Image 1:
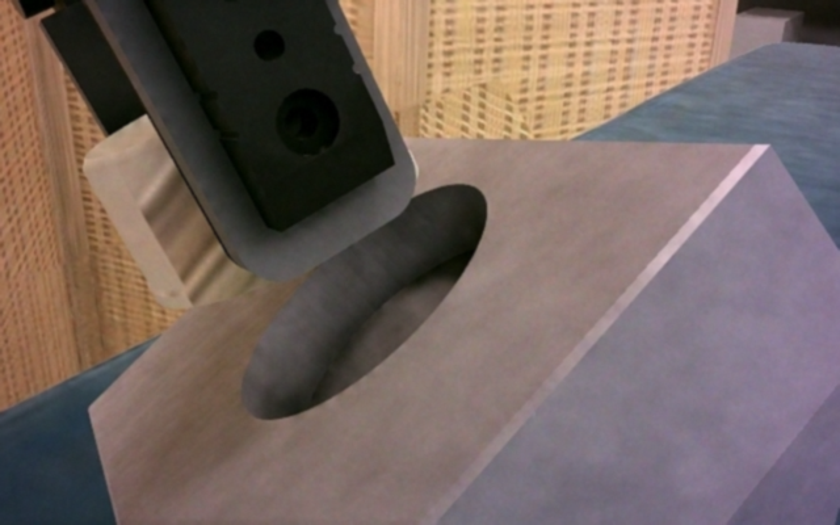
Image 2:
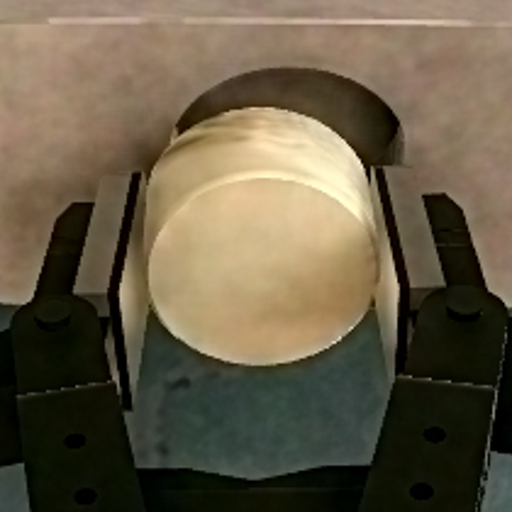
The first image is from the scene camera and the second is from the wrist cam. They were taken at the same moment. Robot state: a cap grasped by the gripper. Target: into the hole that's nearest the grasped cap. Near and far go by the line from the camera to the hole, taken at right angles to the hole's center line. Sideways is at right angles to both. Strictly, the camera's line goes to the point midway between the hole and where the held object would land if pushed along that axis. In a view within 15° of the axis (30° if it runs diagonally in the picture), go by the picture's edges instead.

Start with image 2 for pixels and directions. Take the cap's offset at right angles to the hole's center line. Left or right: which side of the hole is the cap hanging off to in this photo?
left
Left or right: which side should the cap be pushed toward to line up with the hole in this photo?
right
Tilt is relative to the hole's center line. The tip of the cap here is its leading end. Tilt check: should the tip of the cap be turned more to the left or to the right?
right
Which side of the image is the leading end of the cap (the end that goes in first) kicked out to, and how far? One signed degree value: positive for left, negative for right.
2.6°
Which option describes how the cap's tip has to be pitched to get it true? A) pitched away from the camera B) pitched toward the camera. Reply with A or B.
B
